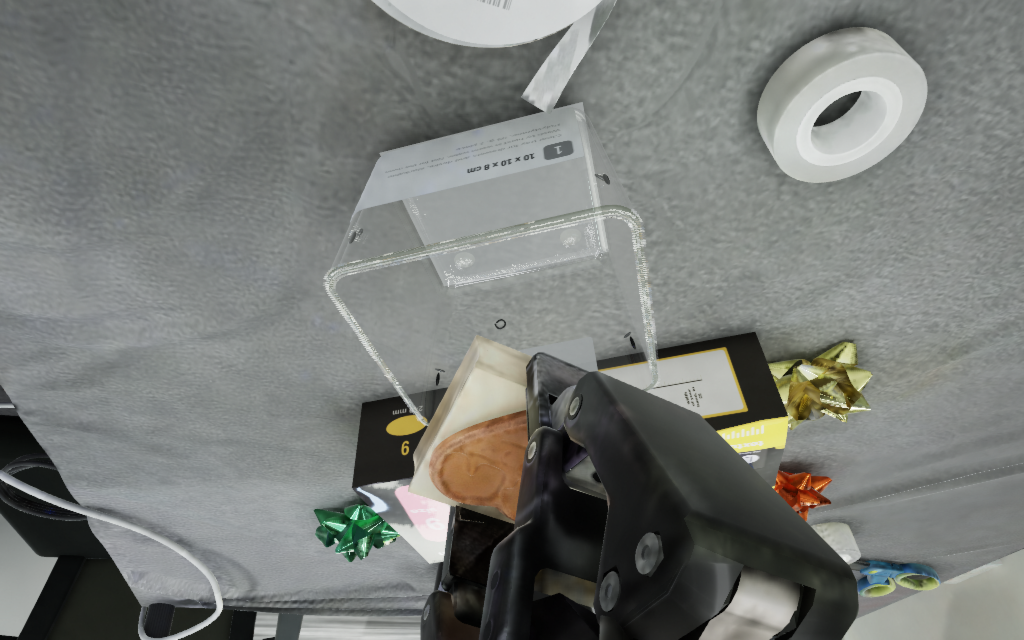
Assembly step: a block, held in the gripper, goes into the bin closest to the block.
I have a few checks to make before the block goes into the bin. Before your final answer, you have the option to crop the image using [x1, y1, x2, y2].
[200, 60, 730, 590]
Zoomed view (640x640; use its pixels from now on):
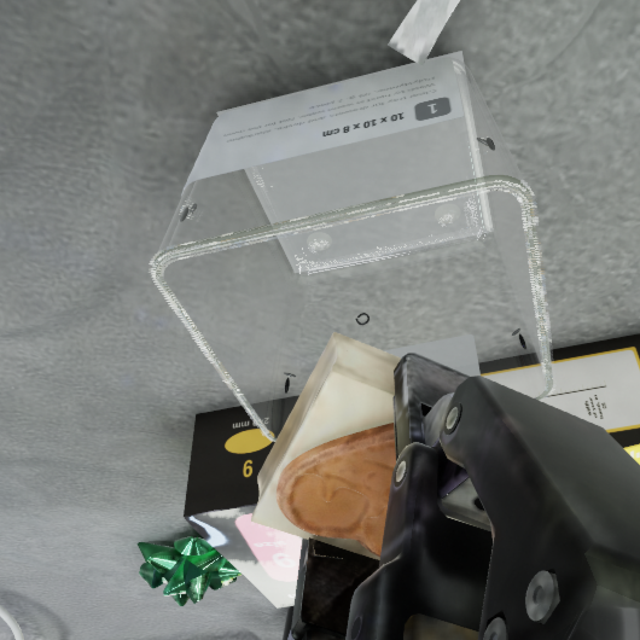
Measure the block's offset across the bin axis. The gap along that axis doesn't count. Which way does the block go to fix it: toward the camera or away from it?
Toward the camera, 1 mm.
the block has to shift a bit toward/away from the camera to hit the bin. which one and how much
toward, 1 mm
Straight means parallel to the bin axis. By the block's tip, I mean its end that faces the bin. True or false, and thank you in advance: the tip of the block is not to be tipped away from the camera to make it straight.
True
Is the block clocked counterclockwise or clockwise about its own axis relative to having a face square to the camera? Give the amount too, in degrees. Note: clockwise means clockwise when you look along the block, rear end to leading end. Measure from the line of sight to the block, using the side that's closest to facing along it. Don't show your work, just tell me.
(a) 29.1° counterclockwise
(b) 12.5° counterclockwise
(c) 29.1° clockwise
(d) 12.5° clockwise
c
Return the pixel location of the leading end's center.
[381, 438]
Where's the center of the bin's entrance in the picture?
[375, 340]
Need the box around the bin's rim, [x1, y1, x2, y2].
[152, 183, 547, 446]
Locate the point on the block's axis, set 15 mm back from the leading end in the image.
[383, 476]
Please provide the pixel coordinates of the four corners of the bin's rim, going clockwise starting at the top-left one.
[152, 265], [518, 183], [547, 397], [279, 446]
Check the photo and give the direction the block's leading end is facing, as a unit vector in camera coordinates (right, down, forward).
[-0.04, -0.49, 0.87]
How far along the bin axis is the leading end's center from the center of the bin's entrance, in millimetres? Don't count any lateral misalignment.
33 mm
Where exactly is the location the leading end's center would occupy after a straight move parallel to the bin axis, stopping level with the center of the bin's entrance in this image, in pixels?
[374, 342]
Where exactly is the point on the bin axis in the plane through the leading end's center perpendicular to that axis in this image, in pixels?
[381, 436]
